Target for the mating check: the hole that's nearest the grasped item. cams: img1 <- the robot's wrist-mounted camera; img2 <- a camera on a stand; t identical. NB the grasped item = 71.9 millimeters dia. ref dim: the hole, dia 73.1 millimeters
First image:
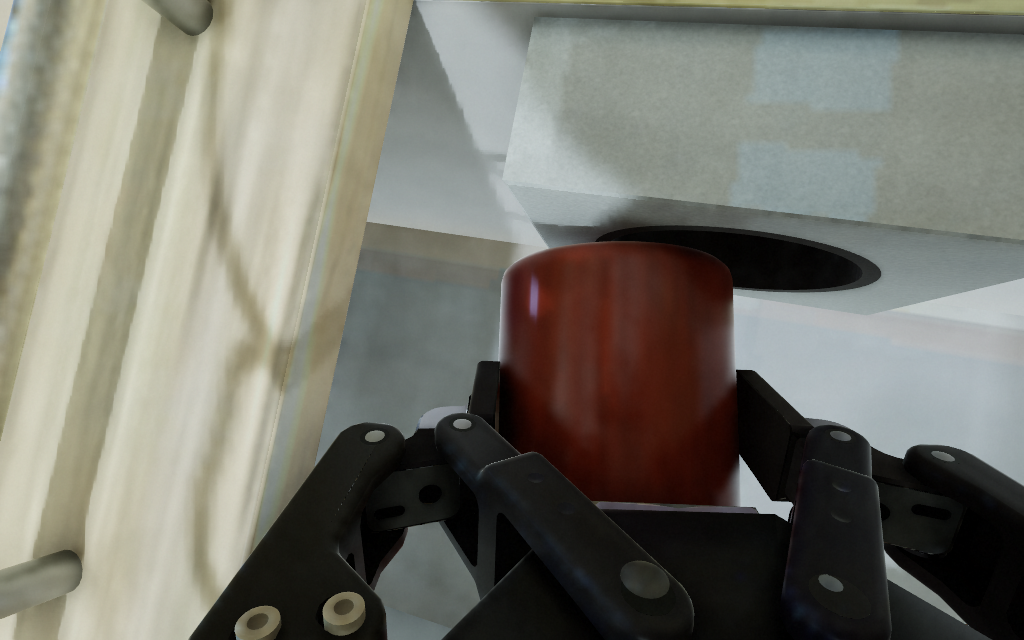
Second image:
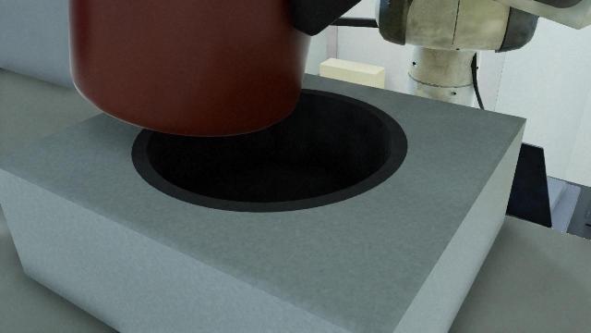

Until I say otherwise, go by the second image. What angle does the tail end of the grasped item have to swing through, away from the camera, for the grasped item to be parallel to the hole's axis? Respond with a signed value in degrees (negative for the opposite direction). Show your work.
If it were straight, the grasped item would be seen about 70° from end-on
It's seen about 66° from end-on
Its tail end leans 70 - 66 = 4° towards the camera, so its leading end points away from the camera
=> 4

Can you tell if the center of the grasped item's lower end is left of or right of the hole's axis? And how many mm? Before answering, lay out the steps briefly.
Leading end at (189, 88), hole at (270, 135)
Gap along the axis ≈ 8.1 mm
Pushed straight in, it lands at (192, 110)
Its miss has a component of 75.6 px left
Scale that way ≈ 3.15 px/mm
Offset = 75.6 / 3.15 = 24.0 mm
=> 24.0 mm left

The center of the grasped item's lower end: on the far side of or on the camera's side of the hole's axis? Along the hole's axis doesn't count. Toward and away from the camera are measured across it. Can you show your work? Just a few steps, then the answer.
The second image: leading end at (189, 88), hole at (270, 135)
The first image: leading end at (612, 272), hole at (723, 264)
Let g be the gap along the axis, d the offset away from the second image's camera, and s the offset to the right in the second image
s ≈ -24.0 mm
In the second image it looks 16.6 mm out along the axis: 0.9 g + 0.44 d + 0.04 s = 16.6
In the first image it looks 6.7 mm out along the axis: 0.98 g - 0.18 d - 0.12 s = 6.7
Solving: g = 8.2 mm, d = 23.2 mm
=> far side

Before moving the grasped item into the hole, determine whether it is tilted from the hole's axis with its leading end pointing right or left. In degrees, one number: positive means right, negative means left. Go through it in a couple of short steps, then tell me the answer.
Leading end at (189, 88)
20 mm back along its center line: (194, 28)
If it were straight, that would be at (182, 27)
The difference has a component of 12.3 px right
At about 3.28 px/mm, that's 12.3 / 3.28 = 3.8 mm
Its tail end leans asin(3.8 / 20) = 11° that way, so its leading end points left
=> -11
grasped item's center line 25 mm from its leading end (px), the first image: (612, 348)
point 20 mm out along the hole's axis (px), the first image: (712, 326)
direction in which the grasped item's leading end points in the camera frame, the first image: [0.04, -0.98, 0.17]
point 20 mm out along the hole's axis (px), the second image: (268, 72)
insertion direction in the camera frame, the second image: [0.01, 0.87, 0.49]
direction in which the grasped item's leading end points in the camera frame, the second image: [-0.18, 0.84, 0.51]
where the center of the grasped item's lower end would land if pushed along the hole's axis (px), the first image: (616, 248)

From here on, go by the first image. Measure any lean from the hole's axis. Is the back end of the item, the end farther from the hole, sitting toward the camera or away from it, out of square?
Toward the camera

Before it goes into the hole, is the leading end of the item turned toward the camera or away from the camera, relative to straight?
away

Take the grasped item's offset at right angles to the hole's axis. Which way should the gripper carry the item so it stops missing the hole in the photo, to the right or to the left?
It should carry it to the right.

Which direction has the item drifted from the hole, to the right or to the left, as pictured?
It has drifted to the left.
